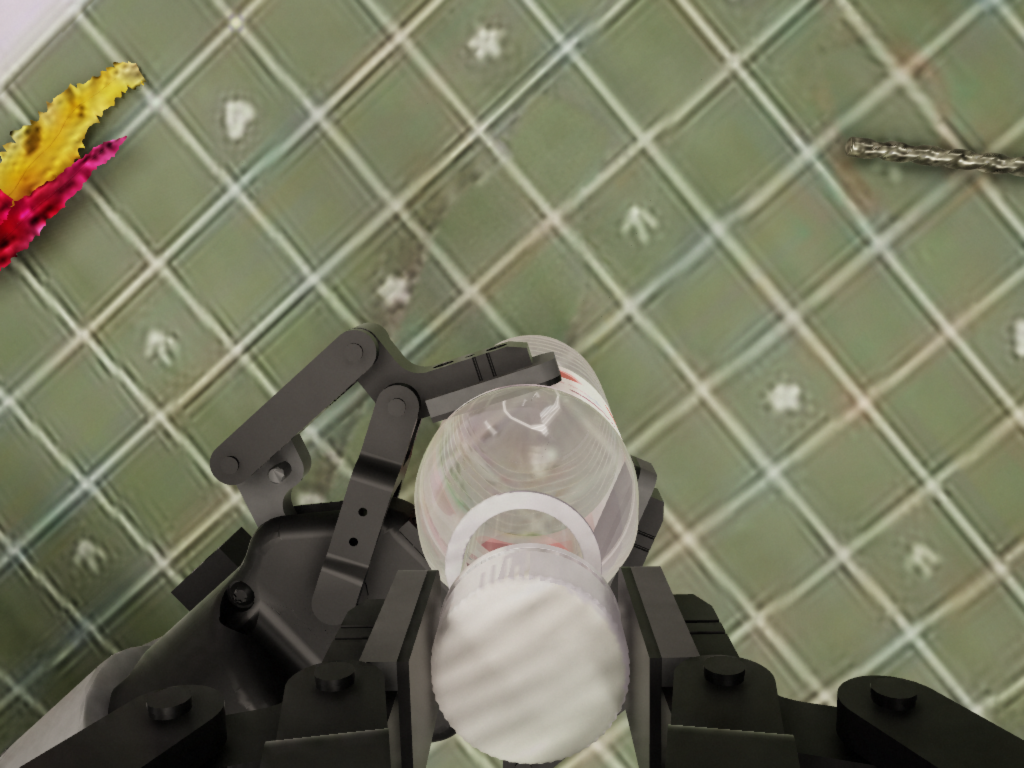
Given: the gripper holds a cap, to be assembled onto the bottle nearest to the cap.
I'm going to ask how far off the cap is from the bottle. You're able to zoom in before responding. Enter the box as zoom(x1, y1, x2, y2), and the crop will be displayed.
zoom(310, 370, 690, 750)
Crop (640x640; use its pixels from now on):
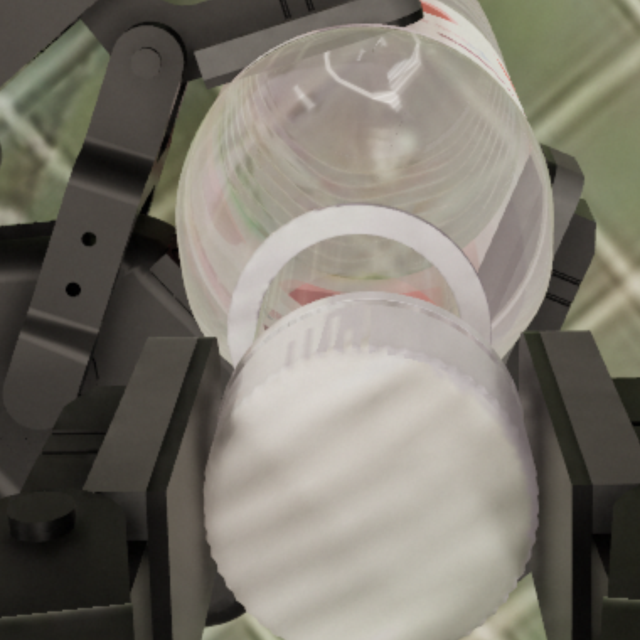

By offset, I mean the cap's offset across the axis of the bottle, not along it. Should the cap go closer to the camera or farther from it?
Farther

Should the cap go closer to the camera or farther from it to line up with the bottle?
Farther

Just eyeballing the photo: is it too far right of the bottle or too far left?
It's too far right.

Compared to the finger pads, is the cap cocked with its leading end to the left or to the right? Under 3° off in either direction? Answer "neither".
neither

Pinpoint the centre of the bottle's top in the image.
(359, 333)

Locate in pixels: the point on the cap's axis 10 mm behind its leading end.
(370, 483)

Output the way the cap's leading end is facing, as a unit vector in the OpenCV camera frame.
[0.02, -0.15, 0.99]

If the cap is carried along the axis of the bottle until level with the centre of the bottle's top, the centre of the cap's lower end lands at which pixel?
(373, 314)

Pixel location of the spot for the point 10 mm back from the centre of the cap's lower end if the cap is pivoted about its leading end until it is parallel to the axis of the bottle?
(370, 482)
